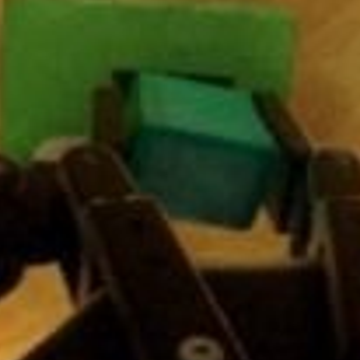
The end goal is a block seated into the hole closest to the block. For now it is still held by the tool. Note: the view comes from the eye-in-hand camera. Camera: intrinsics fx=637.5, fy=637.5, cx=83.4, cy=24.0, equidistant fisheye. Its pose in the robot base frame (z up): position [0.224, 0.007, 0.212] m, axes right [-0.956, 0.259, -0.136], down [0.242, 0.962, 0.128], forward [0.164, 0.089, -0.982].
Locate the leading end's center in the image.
[181, 121]

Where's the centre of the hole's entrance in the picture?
[169, 118]

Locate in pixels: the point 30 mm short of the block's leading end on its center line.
[196, 175]

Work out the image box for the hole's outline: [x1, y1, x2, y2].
[105, 67, 235, 166]

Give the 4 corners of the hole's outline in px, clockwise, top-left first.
[111, 67], [235, 77], [225, 166], [105, 156]

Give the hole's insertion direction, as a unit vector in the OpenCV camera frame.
[0.14, -0.13, 0.98]

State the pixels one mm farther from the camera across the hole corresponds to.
3.4

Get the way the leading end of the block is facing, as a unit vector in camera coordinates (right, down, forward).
[0.02, -0.28, 0.96]

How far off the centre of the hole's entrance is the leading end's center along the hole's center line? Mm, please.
Unclear from this far: about 0 to 17 mm. A closer look would help.

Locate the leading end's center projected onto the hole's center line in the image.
[169, 125]

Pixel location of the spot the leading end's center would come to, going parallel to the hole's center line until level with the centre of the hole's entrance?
[181, 114]

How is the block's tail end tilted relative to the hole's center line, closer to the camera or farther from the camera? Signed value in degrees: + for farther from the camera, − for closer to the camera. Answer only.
9

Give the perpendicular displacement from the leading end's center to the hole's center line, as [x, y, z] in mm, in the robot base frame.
[3.5, 0.2, 0.0]

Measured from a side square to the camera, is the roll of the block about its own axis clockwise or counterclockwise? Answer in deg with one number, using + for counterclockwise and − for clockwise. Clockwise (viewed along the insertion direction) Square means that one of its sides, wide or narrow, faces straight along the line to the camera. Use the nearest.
-31

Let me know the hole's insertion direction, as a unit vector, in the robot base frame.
[0.00, 0.00, -1.00]

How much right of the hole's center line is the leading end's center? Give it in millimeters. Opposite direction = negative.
3.4

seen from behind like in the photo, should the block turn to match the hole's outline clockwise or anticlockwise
anticlockwise

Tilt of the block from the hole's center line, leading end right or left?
Left

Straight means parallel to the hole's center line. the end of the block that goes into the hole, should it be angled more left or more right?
right

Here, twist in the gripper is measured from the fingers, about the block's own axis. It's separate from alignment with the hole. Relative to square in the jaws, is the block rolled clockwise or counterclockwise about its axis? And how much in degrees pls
Clockwise, 11 deg

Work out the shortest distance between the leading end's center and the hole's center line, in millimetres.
3.5 mm
